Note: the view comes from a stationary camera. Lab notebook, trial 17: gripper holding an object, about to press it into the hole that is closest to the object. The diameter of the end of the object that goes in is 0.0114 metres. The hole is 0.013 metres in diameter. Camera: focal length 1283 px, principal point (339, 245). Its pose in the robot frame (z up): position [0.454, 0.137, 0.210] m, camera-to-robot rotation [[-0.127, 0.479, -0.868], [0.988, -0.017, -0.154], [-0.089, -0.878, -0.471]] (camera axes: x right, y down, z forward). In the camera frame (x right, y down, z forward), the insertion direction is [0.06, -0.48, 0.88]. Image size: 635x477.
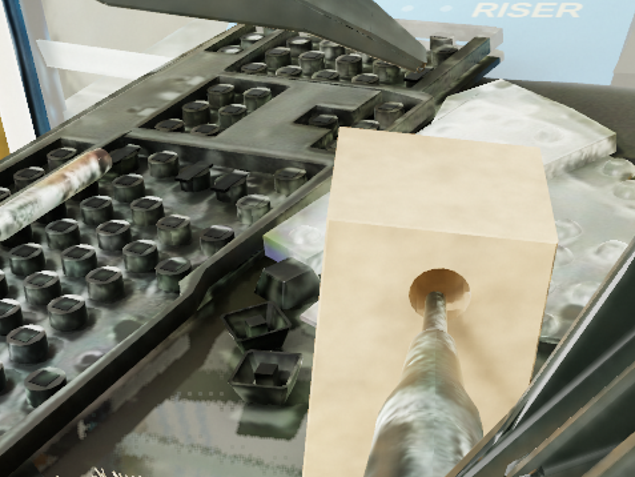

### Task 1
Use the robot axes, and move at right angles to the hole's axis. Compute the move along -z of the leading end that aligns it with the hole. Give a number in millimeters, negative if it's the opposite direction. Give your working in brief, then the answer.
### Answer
Move right ≈ 0.8 mm, along [-0.07, 1.00, -0.03]
Move to the far side ≈ -0.8 mm, along [0.00, -0.03, -1.00]
z: 0.8 × -0.03 + -0.8 × -1.0 = 0.8 mm
Answer: -0.8

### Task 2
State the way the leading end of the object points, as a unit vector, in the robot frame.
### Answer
[-0.99, -0.05, -0.11]

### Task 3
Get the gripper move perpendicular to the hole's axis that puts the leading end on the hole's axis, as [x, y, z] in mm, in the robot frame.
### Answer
[-0.1, 0.9, 0.8]

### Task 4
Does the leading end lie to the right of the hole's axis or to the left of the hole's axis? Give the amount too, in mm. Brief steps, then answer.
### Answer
Leading end at (435, 300), hole at (439, 295)
Gap along the axis ≈ 0.9 mm
Pushed straight in, it lands at (435, 298)
Its miss has a component of 4.1 px left
Scale that way ≈ 4.83 px/mm
Offset = 4.1 / 4.83 = 0.8 mm
Answer: 0.8 mm left

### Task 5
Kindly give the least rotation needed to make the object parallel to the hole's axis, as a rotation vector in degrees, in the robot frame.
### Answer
[0, 7, 1]

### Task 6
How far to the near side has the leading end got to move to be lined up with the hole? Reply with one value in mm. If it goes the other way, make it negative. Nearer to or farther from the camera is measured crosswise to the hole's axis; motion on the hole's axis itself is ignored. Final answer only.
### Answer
+0.8

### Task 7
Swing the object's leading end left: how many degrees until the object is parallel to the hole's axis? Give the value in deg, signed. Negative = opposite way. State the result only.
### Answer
+2

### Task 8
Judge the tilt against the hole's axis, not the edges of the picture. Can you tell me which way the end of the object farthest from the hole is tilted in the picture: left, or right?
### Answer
Left

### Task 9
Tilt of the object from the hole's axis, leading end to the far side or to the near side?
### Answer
far side
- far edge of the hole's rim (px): (440, 321)
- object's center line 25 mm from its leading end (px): (433, 355)
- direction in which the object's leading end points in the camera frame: [0.09, -0.37, 0.92]
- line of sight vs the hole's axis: 31°
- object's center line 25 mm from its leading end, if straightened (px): (437, 368)
